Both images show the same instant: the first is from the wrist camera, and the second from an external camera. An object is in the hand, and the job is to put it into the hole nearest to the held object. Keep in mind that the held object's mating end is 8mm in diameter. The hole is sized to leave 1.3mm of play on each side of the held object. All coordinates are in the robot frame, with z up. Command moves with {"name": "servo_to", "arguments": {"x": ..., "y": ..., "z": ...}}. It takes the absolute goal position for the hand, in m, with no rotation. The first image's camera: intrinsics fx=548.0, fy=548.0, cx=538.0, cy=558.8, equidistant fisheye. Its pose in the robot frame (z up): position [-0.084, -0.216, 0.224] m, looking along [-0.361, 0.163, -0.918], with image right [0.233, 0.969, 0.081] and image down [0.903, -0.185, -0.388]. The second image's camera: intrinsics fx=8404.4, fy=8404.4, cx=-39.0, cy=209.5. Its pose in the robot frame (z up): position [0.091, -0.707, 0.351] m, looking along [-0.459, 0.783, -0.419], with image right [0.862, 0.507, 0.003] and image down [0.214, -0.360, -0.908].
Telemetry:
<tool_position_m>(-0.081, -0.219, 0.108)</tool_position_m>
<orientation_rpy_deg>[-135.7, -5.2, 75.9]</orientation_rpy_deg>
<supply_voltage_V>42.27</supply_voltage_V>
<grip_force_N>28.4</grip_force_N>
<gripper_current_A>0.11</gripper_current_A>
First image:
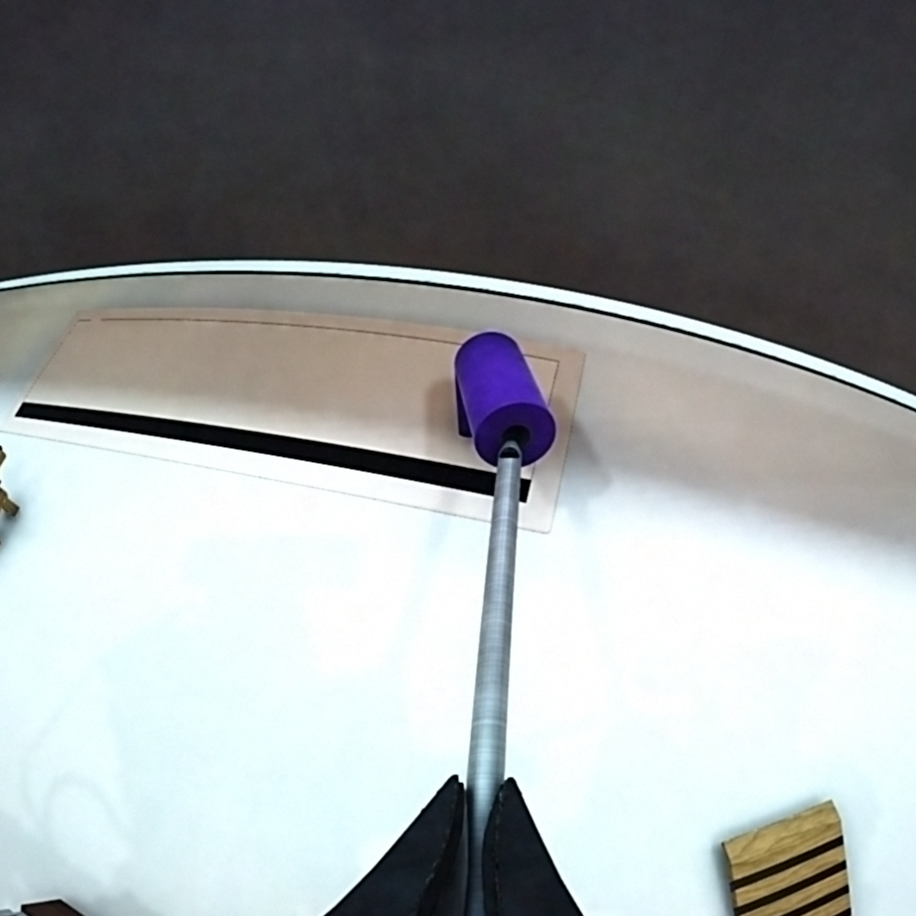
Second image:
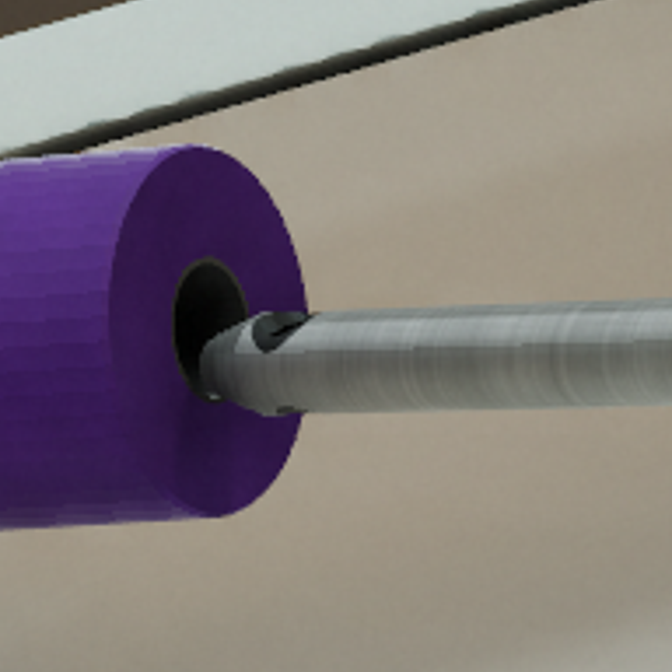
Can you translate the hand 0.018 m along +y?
{"name": "servo_to", "arguments": {"x": -0.081, "y": -0.201, "z": 0.108}}

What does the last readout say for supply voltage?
42.27 V
